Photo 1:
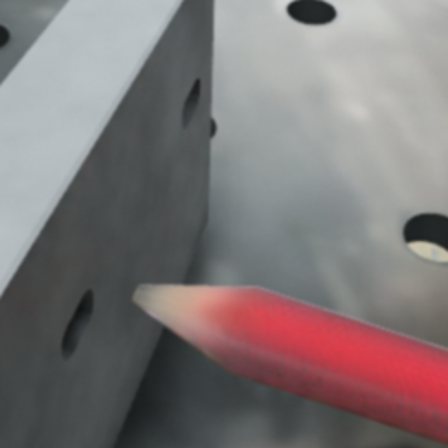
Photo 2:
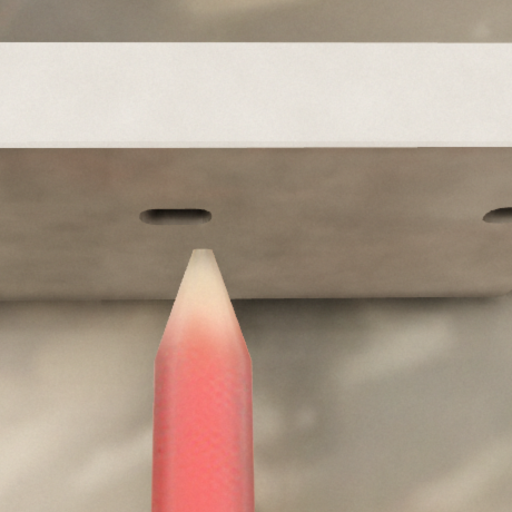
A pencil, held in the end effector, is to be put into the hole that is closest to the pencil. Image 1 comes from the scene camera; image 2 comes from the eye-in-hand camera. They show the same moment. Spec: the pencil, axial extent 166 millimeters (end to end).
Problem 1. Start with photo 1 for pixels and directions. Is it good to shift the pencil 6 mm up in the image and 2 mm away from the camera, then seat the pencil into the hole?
Not yet. That move goes the wrong way. Tilt the pencil's tail end 4.4° up in the image and 5.1° towards the camera, pivoting on its leading end. Move the pencil 6 mm down in the image and 2 mm away from the camera. Then guide it straight in.
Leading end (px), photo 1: (135, 293)
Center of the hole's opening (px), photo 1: (78, 324)
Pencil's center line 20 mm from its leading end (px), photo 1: (279, 340)
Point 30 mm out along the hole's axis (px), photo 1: (295, 378)
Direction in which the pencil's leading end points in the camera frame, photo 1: [-0.95, -0.31, 0.02]
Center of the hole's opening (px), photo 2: (175, 217)
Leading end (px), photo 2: (202, 250)
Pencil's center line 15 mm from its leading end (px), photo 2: (202, 361)
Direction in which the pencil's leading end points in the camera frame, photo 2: [0.00, -0.94, 0.33]
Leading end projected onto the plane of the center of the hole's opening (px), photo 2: (201, 203)
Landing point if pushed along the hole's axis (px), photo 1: (85, 281)
